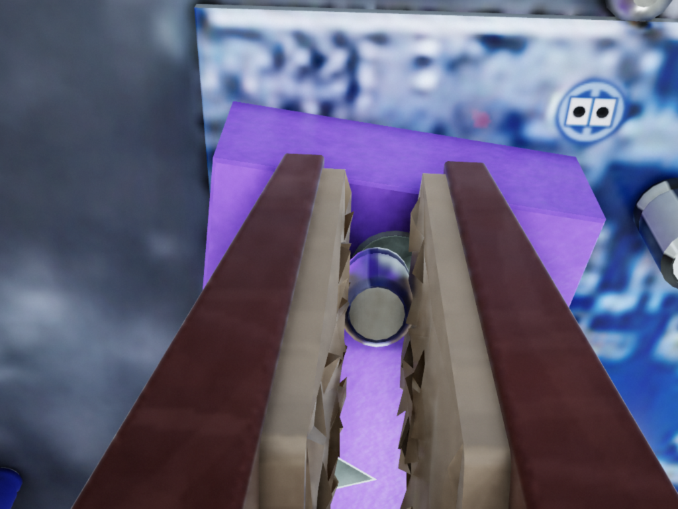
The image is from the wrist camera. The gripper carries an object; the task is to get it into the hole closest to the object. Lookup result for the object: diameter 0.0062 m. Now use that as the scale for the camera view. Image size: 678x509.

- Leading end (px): (376, 277)
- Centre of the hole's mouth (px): (394, 267)
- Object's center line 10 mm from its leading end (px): (377, 310)
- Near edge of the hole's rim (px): (393, 235)
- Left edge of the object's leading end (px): (344, 278)
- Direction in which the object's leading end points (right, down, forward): [0.05, -0.25, 0.97]
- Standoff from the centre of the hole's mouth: 1 mm
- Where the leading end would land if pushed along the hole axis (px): (376, 269)

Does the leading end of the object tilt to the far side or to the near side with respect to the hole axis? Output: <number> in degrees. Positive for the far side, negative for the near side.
19.7

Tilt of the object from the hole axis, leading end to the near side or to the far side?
Far side
